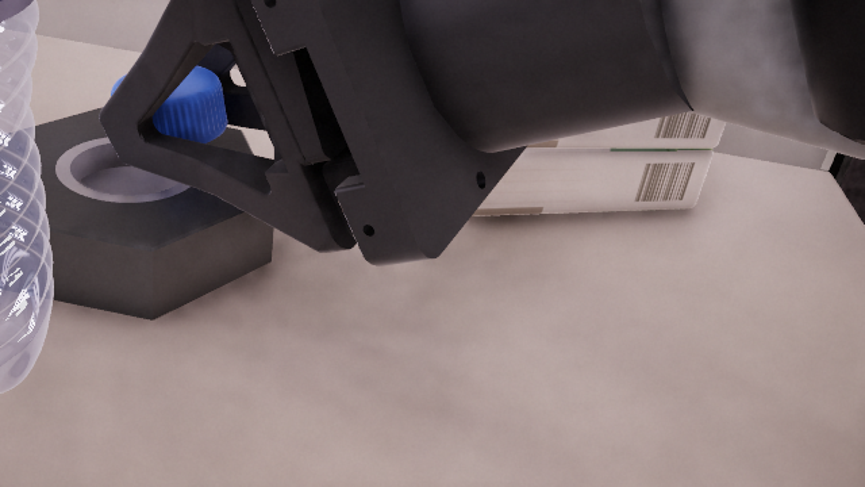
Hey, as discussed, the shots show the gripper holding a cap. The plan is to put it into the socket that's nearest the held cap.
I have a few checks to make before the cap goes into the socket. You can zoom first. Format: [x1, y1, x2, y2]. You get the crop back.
[10, 20, 340, 350]
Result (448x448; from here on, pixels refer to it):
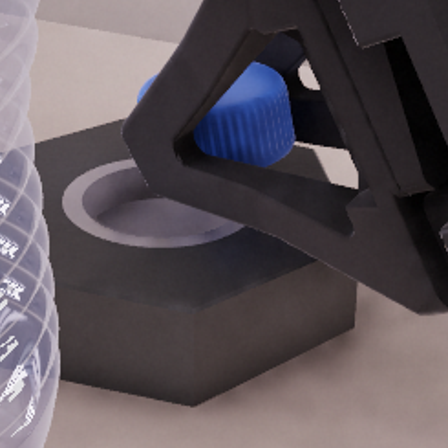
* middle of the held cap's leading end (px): [220, 145]
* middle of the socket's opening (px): [162, 199]
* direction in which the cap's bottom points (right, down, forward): [-0.01, 0.84, 0.54]
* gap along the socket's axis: 10.5 mm
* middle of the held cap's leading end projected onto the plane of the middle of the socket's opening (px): [220, 191]
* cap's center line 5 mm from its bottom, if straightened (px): [221, 122]

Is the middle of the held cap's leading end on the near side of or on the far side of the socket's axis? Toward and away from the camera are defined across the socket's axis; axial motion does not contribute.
far side

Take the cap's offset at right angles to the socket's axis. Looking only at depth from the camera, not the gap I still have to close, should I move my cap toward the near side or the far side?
Toward the near side.

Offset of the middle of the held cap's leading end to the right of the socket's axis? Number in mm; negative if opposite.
11.4

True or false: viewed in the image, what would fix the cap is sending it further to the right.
False

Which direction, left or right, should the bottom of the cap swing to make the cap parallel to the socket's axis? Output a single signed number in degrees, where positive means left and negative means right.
8

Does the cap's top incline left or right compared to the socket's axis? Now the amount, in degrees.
left, 8°
